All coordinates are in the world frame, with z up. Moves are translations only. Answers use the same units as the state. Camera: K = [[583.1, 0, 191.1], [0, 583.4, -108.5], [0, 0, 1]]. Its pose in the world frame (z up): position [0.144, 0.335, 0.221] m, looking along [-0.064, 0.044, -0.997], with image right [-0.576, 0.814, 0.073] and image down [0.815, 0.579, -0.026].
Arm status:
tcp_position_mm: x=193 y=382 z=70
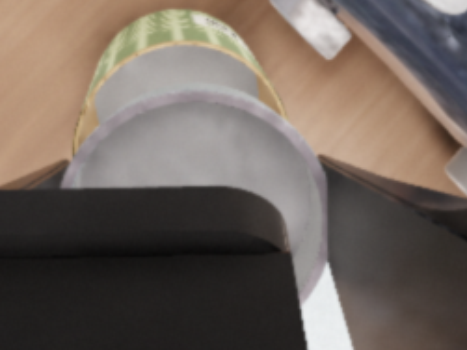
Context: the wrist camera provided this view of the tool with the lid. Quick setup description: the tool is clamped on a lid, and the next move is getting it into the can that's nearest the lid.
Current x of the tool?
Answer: 193 mm

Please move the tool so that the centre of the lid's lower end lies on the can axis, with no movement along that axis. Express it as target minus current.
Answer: x=-1 y=-2 z=0
